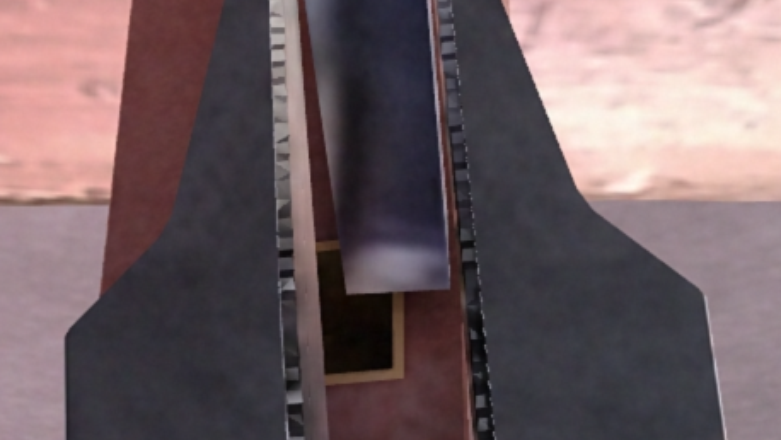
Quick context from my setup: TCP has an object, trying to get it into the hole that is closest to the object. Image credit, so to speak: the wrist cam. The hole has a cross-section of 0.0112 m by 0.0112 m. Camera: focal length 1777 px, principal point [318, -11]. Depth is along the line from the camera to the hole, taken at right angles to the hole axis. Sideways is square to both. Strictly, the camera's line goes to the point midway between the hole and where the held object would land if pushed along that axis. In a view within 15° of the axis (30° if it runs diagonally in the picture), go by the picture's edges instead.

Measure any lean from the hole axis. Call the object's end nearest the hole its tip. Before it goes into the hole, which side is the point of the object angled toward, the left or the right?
It's angled toward the left.
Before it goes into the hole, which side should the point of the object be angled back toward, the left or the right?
It should be angled back toward the right.
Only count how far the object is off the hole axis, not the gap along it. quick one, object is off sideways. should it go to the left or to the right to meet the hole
to the left
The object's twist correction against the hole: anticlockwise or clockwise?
The twist correction is clockwise.
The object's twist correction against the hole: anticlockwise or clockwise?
The twist correction is clockwise.
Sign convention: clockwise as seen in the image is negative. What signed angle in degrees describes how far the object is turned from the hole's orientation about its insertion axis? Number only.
3
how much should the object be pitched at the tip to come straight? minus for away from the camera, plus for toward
-6°
